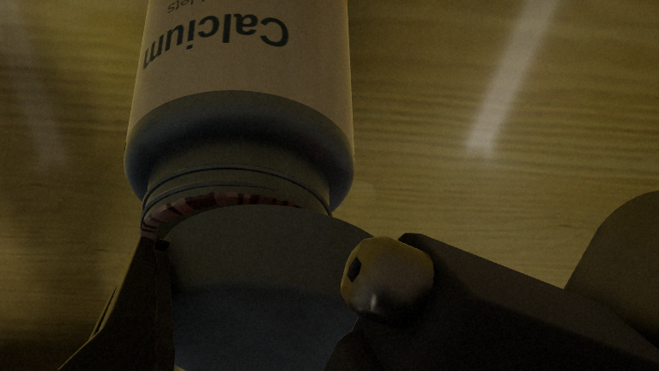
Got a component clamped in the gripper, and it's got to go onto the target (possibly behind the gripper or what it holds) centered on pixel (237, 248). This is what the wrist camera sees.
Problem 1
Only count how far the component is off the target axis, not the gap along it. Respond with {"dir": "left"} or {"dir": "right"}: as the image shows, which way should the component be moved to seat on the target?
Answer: {"dir": "left"}

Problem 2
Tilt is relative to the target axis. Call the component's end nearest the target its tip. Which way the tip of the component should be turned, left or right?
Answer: It should be turned to the left.

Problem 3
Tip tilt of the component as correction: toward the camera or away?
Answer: As correction, the tip should be tilted 3° toward the camera.
